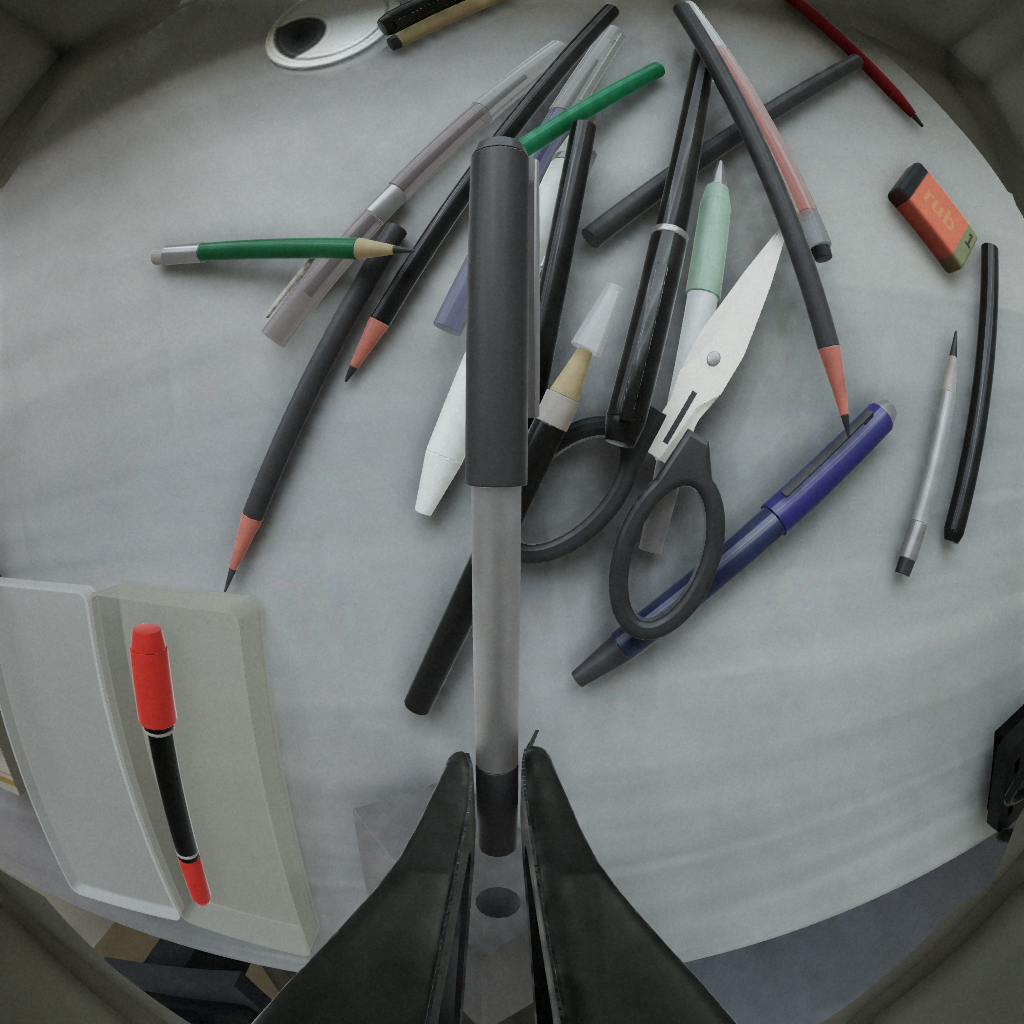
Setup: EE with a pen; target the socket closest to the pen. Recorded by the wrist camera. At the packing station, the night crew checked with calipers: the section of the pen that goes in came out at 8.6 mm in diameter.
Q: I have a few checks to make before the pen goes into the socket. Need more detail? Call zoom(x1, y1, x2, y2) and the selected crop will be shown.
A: zoom(370, 650, 700, 980)
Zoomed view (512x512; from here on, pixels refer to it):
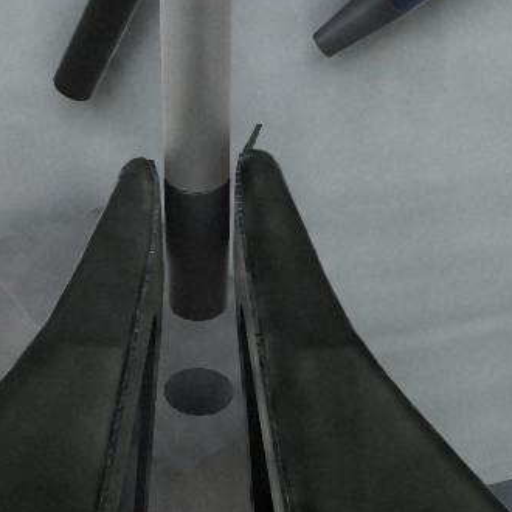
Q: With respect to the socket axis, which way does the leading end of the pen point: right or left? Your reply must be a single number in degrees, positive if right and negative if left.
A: 1
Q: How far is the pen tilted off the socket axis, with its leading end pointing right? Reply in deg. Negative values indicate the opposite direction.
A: 1
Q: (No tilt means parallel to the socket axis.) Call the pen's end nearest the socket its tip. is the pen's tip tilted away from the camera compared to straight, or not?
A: yes
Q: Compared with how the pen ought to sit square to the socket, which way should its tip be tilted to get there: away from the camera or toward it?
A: Toward it
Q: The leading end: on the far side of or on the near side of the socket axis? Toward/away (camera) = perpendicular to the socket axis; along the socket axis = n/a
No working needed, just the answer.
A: near side
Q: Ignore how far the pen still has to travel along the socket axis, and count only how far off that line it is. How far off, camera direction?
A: 4.0 mm too close to the camera.
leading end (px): (198, 301)
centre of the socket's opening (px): (198, 391)
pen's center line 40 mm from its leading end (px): (196, 64)
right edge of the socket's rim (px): (234, 391)
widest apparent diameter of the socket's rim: 70 px
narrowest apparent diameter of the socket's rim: 47 px
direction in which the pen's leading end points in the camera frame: [-0.01, 0.99, 0.15]
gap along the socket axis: 24.7 mm
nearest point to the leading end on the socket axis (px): (200, 284)
